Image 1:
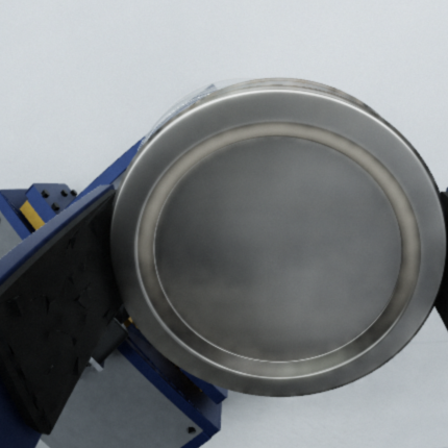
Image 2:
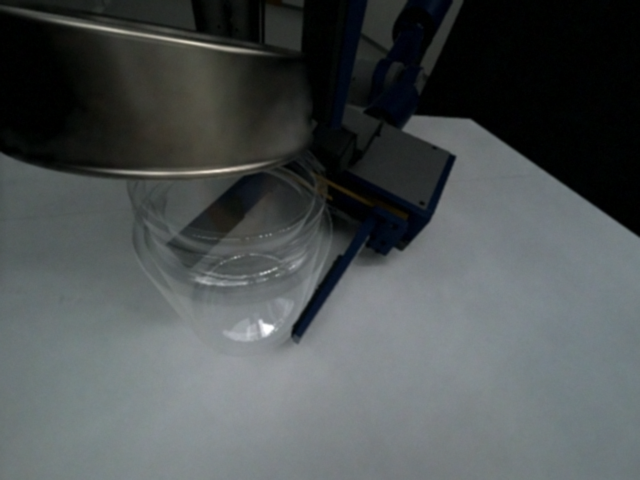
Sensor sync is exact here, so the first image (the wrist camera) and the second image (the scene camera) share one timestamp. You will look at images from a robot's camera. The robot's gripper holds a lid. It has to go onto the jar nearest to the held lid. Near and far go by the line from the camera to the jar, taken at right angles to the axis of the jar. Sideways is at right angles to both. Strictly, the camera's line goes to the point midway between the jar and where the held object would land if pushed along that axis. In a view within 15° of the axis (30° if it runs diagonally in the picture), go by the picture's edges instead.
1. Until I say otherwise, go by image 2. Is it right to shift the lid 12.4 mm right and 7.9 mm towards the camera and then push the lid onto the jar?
Not yet. Swing the lid's rear end 11° towards the camera, pivoting on its leading end. Then make that move, and guide it straight on.
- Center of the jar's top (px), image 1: [232, 196]
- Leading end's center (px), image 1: [279, 232]
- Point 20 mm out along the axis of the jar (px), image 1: [221, 205]
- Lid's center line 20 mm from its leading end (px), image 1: [276, 271]
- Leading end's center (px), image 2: [188, 123]
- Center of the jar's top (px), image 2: [239, 168]
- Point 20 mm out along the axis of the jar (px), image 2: [233, 102]
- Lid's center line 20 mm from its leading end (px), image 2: [167, 31]
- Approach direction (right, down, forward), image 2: [-0.20, 0.61, 0.77]
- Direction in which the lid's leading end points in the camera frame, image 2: [-0.14, 0.75, 0.64]
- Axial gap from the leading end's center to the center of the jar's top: 10.2 mm
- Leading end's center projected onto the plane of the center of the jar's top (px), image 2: [195, 155]
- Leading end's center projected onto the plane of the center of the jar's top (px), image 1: [279, 225]

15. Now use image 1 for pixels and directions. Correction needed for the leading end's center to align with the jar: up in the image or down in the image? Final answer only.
Up

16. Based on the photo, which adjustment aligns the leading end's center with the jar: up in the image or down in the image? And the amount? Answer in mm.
Up, 7.9 mm
